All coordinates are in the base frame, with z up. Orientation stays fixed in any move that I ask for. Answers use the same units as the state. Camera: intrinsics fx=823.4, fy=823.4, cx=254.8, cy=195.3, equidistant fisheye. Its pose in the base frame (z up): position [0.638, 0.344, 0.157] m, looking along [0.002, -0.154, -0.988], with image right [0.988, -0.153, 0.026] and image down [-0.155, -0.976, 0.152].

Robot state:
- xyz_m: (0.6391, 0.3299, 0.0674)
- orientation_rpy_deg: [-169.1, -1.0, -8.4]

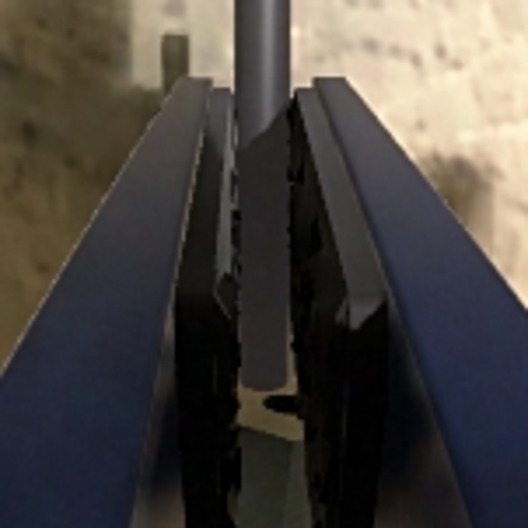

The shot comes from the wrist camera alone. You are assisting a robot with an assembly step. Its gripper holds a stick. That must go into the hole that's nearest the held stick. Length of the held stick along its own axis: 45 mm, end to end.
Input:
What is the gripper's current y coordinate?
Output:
0.3299
